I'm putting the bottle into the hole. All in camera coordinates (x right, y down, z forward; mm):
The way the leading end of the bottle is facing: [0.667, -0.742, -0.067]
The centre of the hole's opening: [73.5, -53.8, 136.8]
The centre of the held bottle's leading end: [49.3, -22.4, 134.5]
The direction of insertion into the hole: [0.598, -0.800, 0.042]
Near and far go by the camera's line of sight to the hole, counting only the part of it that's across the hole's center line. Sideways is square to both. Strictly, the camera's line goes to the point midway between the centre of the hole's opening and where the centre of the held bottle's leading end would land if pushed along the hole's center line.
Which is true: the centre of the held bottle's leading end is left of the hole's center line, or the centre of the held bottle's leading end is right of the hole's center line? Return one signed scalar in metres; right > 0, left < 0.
0.000
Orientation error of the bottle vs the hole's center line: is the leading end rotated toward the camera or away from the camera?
Toward
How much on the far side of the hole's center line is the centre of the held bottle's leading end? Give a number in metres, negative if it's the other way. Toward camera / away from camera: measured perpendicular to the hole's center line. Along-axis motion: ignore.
-0.001
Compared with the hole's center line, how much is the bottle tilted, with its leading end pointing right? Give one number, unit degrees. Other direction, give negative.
6
